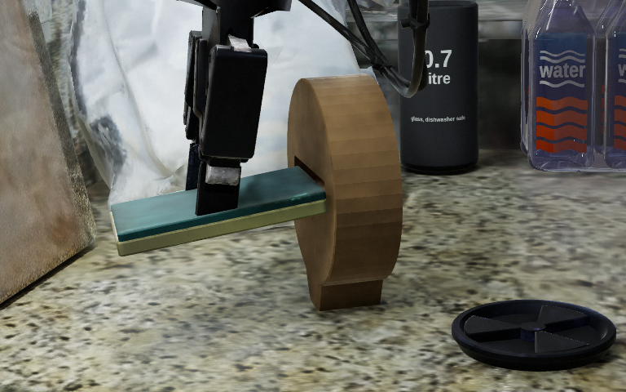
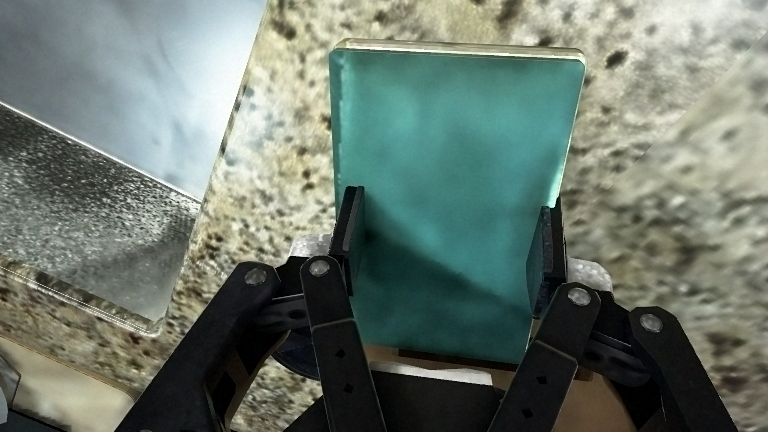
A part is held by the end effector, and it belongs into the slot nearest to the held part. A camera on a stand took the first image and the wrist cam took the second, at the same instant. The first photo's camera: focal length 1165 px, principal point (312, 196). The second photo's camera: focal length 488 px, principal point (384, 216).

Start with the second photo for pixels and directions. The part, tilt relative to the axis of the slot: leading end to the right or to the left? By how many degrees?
0 deg

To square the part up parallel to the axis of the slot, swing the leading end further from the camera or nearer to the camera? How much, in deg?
Further, 7 deg

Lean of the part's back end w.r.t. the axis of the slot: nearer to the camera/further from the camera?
Further

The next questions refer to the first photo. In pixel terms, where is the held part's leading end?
(313, 187)

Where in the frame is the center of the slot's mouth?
(309, 182)

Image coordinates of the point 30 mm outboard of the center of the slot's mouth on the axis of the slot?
(260, 187)

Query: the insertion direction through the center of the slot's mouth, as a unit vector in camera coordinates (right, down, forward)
[0.97, -0.09, 0.22]

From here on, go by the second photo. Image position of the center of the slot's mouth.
(491, 349)

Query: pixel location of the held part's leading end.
(432, 342)

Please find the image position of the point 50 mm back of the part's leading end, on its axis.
(439, 241)

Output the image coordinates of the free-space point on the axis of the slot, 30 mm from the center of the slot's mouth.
(499, 299)

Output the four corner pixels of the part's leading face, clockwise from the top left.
(348, 321), (522, 342), (524, 365), (341, 342)

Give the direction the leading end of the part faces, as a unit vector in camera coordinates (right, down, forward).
[-0.01, 0.87, 0.50]

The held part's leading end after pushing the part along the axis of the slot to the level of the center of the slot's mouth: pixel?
(431, 346)

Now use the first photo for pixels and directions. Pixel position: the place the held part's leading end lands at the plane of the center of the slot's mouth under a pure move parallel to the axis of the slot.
(318, 187)
